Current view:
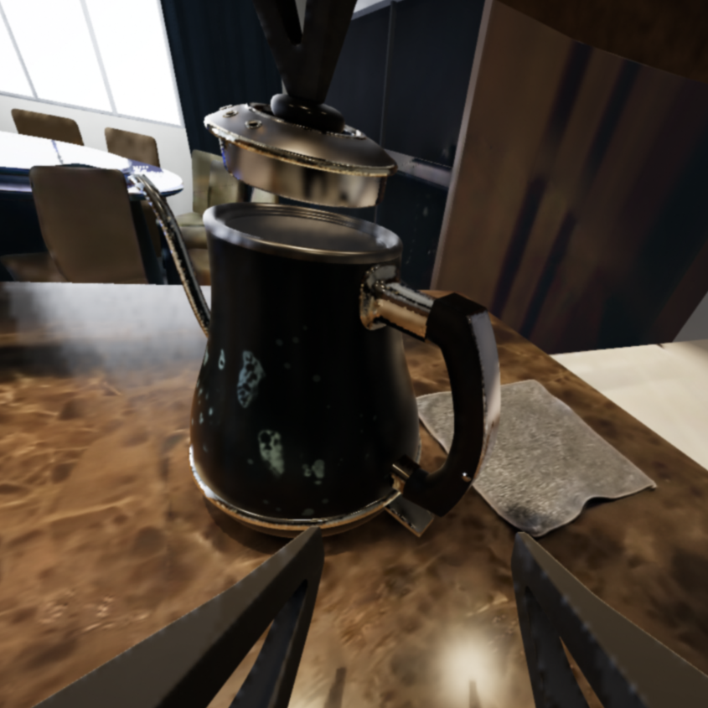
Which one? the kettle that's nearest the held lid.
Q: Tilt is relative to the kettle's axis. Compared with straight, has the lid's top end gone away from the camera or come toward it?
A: Toward
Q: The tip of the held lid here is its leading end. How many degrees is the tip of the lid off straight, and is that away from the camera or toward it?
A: 6°, away from the camera
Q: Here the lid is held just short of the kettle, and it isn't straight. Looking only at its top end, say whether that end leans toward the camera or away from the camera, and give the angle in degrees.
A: Toward the camera, 6°
